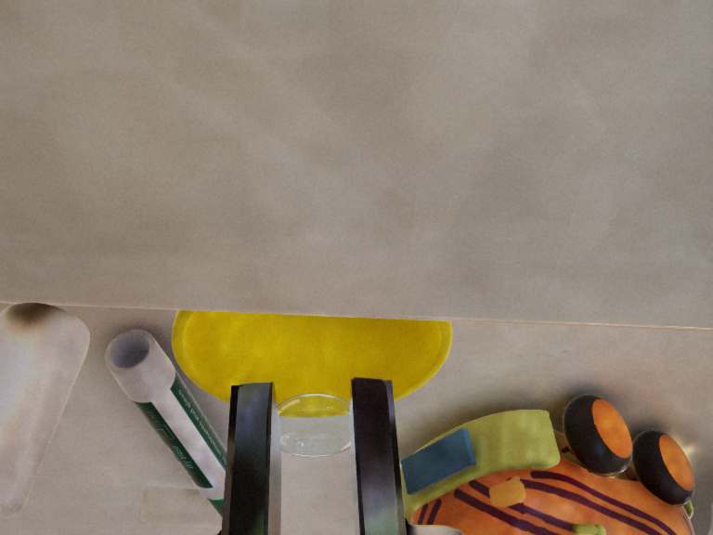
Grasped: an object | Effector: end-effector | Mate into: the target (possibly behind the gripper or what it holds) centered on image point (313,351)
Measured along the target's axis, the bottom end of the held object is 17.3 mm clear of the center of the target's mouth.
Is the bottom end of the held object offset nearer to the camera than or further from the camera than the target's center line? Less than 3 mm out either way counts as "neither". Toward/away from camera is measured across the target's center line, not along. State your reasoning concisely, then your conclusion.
Leading end at (314, 405), target at (313, 351)
Gap along the axis ≈ 17.3 mm
Pushed straight in, it lands at (313, 330)
Its miss has a component of 20.6 px nearer to the camera
Scale that way ≈ 2.73 px/mm
Offset = 20.6 / 2.73 = 7.5 mm
Answer: nearer
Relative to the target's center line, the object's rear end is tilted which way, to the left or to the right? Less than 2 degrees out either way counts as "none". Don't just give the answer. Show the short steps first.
Leading end at (314, 405)
10 mm back along its center line: (315, 453)
If it were straight, that would be at (315, 453)
The difference has a component of 0.0 px to the right
At about 5.52 px/mm, that's 0.0 / 5.52 = 0.0 mm
Its rear end leans asin(0.0 / 10) = 0° that way
Answer: none
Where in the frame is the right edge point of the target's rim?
(440, 348)
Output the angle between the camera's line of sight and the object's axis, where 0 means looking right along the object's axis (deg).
59
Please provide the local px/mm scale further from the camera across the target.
2.6
